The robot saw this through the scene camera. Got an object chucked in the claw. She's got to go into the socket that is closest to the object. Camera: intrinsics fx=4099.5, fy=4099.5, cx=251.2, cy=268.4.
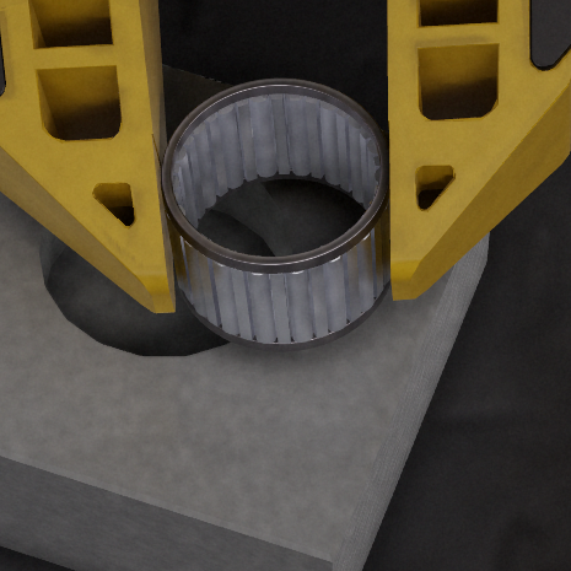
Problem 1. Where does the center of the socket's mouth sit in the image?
(165, 251)
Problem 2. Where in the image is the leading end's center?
(285, 260)
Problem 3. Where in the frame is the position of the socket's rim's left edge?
(38, 251)
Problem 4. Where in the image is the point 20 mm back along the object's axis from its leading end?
(277, 179)
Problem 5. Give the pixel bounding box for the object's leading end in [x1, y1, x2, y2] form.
[175, 171, 395, 352]
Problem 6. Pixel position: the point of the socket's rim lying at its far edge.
(166, 148)
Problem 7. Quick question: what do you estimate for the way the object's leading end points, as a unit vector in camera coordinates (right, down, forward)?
[0.07, 0.56, 0.83]
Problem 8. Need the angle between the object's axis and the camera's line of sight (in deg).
34°
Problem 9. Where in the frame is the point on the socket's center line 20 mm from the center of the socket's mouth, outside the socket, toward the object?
(163, 170)
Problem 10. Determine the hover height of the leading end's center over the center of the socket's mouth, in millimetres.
2.9 mm
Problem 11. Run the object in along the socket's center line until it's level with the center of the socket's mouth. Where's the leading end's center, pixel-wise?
(285, 272)
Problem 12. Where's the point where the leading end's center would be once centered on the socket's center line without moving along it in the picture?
(165, 239)
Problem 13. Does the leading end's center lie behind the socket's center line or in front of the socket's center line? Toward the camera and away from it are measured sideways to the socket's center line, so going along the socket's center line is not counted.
In front
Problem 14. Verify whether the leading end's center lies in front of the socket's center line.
Yes
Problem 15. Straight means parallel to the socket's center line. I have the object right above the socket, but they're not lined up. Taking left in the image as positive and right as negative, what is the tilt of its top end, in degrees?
4°
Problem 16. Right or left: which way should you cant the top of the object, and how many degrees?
Right, 4 degrees
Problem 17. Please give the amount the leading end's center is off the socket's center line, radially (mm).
17.6 mm
